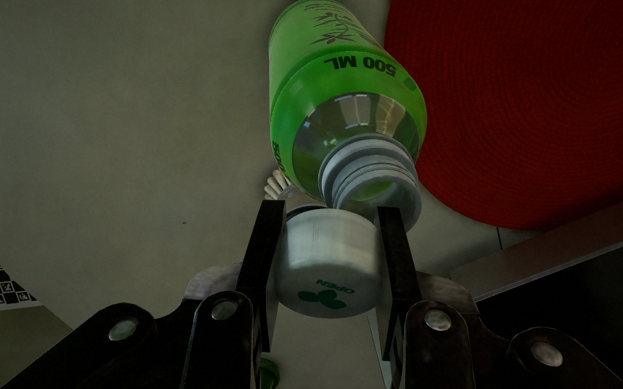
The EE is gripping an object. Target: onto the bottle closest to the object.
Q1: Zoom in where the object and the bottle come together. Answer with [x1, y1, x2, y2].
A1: [160, 29, 520, 389]
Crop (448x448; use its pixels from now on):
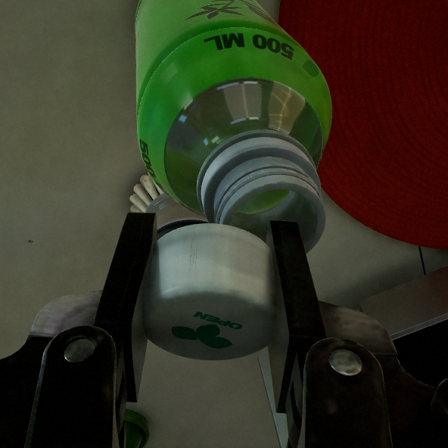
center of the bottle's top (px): (273, 228)
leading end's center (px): (210, 263)
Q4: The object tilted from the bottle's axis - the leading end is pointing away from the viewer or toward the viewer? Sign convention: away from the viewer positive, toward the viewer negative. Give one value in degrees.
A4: -11
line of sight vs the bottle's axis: 39°
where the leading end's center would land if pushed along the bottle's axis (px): (207, 248)
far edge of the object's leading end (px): (226, 298)
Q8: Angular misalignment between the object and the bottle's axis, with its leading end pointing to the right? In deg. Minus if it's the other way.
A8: 11
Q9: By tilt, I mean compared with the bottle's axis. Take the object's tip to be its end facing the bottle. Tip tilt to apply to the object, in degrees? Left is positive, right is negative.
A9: +11°
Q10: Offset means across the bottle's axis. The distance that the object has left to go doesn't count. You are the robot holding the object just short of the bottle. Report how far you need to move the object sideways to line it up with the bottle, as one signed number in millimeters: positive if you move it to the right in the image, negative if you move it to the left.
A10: +16.4 mm
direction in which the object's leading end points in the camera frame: [0.05, -0.72, 0.69]
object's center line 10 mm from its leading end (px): (209, 300)
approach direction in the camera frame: [-0.09, -0.55, 0.83]
